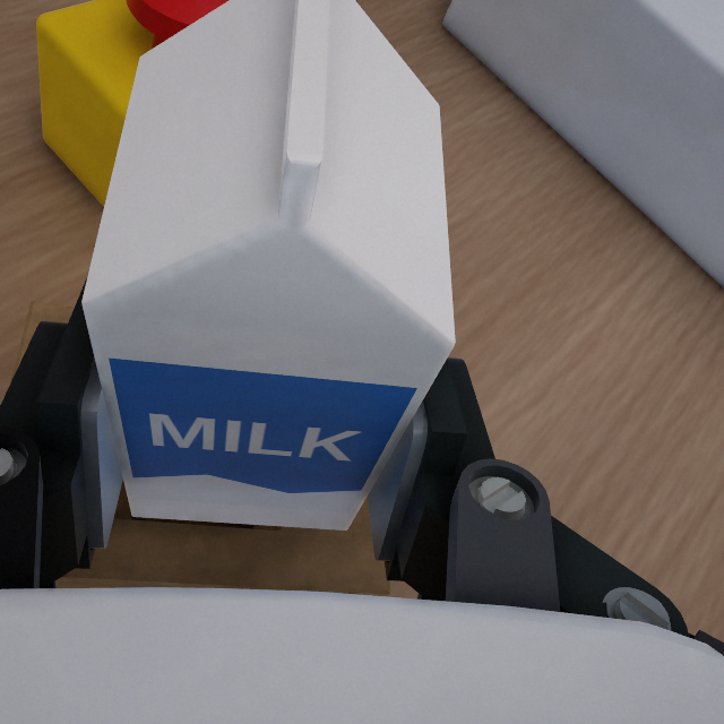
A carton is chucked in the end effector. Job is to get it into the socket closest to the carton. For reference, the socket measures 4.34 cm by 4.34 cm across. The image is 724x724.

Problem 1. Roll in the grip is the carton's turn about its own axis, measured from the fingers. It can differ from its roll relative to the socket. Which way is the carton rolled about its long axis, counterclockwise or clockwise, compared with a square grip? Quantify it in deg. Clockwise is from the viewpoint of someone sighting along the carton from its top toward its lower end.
clockwise, 0.8 degrees

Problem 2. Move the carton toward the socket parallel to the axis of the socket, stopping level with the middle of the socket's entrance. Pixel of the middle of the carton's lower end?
(232, 469)

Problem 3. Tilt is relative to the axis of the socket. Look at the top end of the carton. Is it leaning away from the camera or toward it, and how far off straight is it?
Toward the camera, 2.4 degrees

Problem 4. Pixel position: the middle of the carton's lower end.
(250, 427)

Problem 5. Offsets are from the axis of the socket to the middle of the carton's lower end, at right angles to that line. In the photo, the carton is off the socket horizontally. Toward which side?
The right side

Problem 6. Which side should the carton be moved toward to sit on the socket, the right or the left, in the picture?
left

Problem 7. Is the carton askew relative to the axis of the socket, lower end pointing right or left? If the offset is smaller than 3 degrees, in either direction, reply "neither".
right

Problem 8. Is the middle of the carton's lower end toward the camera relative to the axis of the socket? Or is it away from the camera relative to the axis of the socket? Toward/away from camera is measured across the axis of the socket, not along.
toward

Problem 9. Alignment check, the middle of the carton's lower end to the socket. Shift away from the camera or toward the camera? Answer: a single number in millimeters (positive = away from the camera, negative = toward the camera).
5.3

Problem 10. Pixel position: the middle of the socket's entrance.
(195, 434)

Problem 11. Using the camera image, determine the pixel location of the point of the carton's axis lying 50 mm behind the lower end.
(271, 289)

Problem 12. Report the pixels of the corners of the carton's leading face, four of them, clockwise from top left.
(161, 331), (351, 351), (348, 532), (130, 518)

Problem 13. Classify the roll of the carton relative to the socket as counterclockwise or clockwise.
clockwise

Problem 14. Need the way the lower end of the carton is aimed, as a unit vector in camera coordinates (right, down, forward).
[-0.19, 0.49, 0.85]
